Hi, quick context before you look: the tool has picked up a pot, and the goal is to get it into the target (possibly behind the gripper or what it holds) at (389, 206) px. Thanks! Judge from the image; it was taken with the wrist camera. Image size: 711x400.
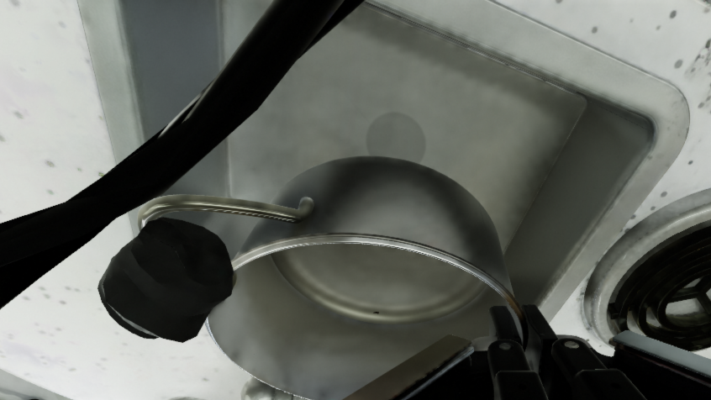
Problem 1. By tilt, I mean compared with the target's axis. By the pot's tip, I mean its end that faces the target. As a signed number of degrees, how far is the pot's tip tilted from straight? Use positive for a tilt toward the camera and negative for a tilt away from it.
+9°

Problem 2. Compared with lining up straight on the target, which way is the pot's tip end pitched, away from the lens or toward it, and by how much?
Toward the lens, 9°

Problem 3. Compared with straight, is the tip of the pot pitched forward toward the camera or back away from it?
The tip is pitched forward toward the camera.

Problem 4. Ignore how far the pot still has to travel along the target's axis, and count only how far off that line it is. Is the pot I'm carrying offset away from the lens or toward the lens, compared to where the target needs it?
It's offset away from the lens.

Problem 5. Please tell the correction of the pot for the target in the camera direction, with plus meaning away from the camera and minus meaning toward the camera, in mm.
-18 mm
